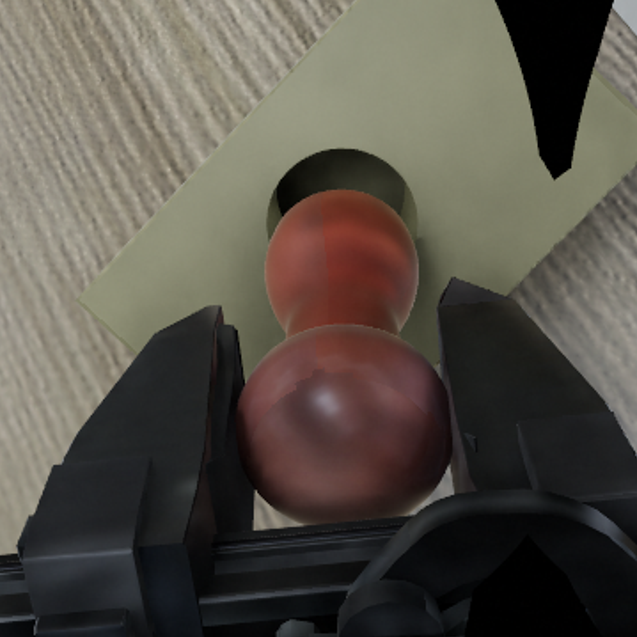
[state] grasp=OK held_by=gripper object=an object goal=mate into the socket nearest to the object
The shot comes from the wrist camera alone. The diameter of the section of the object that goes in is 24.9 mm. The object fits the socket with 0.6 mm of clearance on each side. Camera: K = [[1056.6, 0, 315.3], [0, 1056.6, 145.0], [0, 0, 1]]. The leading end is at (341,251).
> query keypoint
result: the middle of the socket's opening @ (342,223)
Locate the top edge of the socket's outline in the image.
(342,148)
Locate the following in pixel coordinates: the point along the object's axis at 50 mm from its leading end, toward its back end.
(344,443)
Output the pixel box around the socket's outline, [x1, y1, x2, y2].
[266, 148, 417, 297]
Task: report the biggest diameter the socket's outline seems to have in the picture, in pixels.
151 px
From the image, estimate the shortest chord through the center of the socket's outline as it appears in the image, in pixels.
148 px
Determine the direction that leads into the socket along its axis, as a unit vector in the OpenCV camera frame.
[0.01, -0.12, 0.99]
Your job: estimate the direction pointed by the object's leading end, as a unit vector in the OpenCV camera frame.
[0.01, -0.38, 0.92]
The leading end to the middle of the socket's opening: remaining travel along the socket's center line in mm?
Can't tell exactly from nearly end-on: about 3 to 22 mm. A look from the side would settle it.
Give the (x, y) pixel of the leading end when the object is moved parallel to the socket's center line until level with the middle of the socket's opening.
(340,243)
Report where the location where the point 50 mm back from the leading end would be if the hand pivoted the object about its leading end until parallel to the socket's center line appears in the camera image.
(345,342)
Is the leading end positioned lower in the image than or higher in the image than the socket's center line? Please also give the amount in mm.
lower, 4 mm
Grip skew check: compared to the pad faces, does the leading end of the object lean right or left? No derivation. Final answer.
right
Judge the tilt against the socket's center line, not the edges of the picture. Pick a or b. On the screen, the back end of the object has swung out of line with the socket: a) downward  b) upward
a
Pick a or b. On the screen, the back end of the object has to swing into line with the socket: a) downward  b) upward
b
